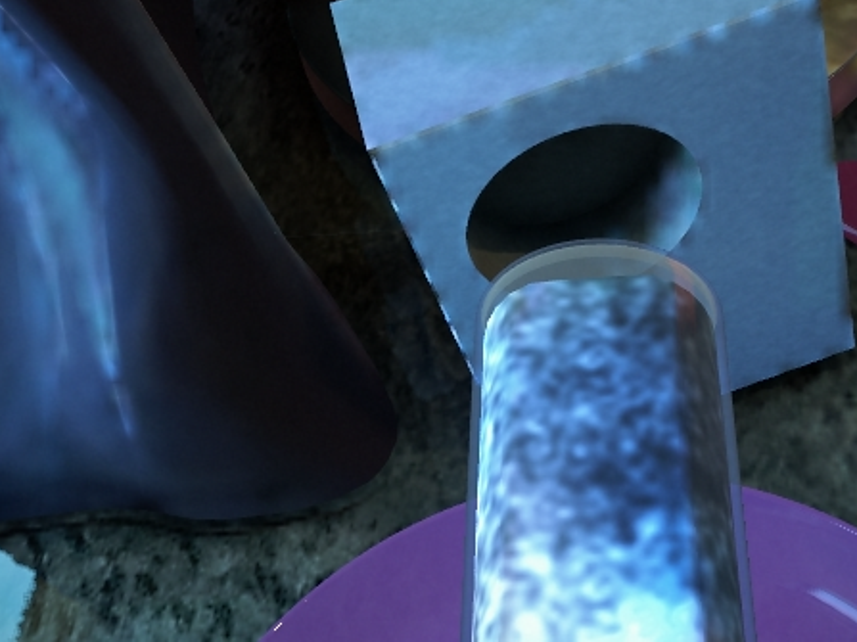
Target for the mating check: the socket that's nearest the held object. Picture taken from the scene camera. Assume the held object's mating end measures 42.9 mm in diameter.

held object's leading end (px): (598, 309)
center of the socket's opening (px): (585, 216)
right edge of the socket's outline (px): (700, 171)
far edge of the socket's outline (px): (612, 287)
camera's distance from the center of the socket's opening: 27.4 cm
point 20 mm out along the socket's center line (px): (615, 291)
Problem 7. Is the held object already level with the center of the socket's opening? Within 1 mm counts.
no
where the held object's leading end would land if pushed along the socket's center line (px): (550, 184)
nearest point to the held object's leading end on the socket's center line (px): (634, 340)
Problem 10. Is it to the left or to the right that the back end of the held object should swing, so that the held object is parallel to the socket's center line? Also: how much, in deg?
15° right
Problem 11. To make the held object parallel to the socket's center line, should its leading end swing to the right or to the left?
left
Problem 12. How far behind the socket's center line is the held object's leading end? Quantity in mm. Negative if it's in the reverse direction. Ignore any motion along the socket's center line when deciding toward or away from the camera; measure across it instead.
-12.4
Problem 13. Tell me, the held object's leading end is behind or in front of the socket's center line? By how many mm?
12.4 mm in front
